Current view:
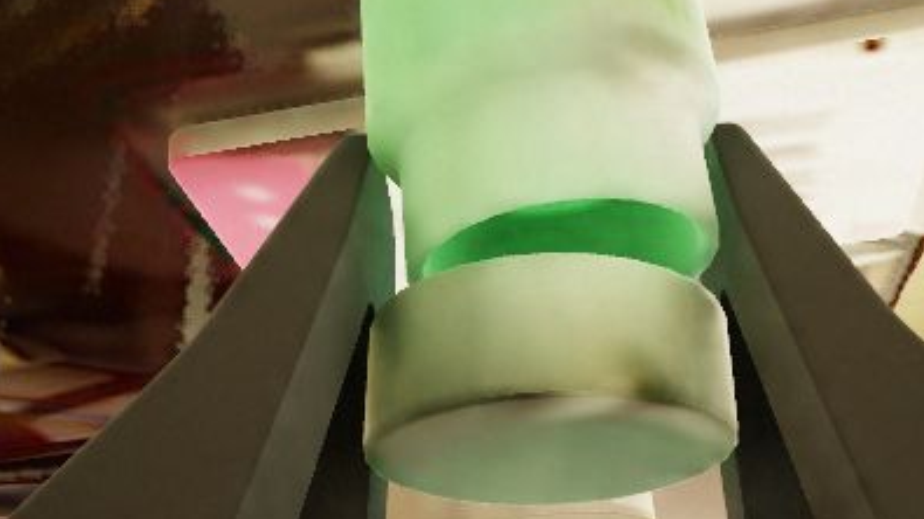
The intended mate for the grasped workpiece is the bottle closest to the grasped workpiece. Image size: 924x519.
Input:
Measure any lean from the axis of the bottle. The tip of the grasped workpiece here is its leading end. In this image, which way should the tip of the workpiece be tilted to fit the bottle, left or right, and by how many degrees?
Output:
Left, 4.9 degrees

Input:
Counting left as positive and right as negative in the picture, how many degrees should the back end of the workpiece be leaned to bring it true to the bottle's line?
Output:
-4.9°

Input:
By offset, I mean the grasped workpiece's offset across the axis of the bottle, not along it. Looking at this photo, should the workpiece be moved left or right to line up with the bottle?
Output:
It should be moved right.

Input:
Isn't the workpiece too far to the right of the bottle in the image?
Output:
No

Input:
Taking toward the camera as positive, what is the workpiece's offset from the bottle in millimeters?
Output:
-8 mm
